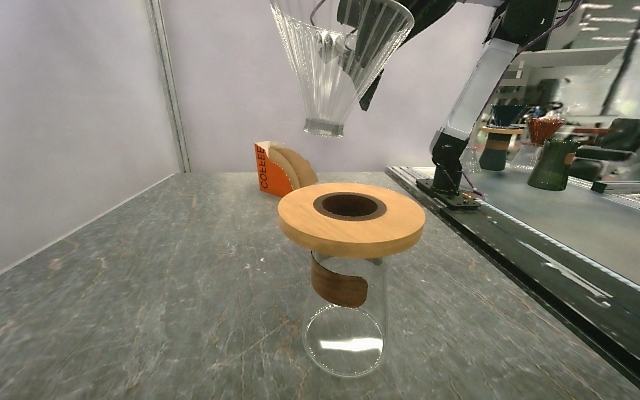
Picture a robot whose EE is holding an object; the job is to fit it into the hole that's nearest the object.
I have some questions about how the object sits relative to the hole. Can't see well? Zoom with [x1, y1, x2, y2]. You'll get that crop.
[190, 10, 500, 320]
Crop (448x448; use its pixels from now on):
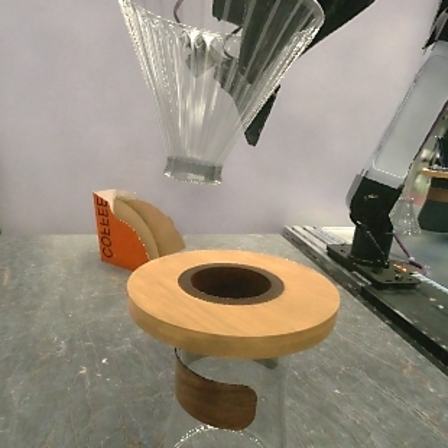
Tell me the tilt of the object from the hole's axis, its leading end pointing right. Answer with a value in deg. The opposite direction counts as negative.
-8
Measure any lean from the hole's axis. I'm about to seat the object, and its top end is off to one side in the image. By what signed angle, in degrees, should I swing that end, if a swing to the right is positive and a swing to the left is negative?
-8°
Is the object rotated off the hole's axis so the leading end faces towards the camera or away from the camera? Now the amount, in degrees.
Away, 1°
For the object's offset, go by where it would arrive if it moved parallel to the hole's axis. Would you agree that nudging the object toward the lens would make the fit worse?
No
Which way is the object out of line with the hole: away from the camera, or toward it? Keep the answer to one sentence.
It is out of line away from the camera.
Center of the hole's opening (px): (230,280)
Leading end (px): (192,179)
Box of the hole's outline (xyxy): [190, 266, 270, 298]
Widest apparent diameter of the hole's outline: 80 px
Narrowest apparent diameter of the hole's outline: 31 px
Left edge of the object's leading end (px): (162,174)
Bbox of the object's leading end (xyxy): [162, 173, 222, 185]
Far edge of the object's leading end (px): (194,175)
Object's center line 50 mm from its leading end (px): (208,78)
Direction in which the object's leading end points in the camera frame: [-0.15, 0.91, 0.39]
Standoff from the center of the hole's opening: 56 mm
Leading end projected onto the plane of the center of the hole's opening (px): (190,272)
